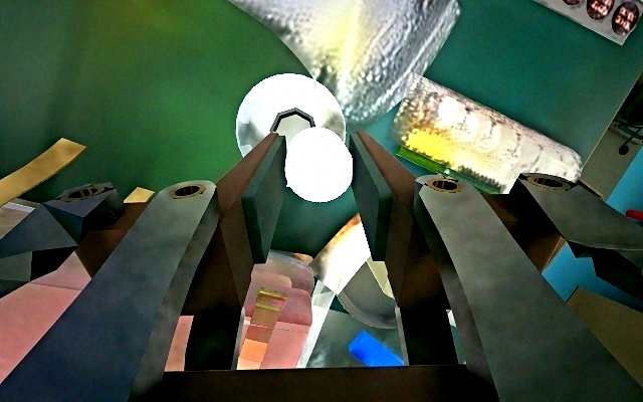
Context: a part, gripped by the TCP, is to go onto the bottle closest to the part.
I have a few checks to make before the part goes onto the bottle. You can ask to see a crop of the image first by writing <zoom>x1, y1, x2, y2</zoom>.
<zoom>220, 50, 400, 230</zoom>
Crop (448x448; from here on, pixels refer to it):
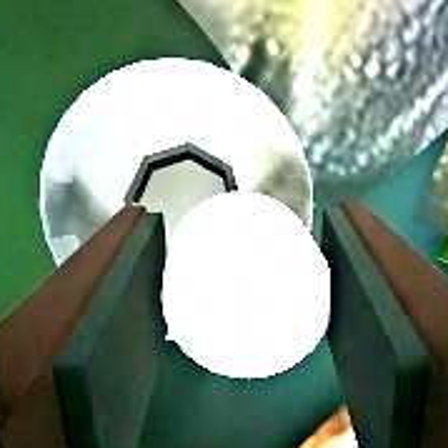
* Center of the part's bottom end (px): (241, 268)
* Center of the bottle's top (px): (184, 206)
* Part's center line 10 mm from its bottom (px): (241, 283)
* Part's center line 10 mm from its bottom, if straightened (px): (245, 271)
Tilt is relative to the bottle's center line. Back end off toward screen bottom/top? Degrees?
Toward screen bottom, 12°
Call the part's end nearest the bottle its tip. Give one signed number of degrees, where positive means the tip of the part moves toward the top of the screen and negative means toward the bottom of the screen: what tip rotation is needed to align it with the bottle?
-12
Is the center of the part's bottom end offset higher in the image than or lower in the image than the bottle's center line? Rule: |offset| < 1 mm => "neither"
Lower
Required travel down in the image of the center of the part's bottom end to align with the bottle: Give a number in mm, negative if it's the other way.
-11.6
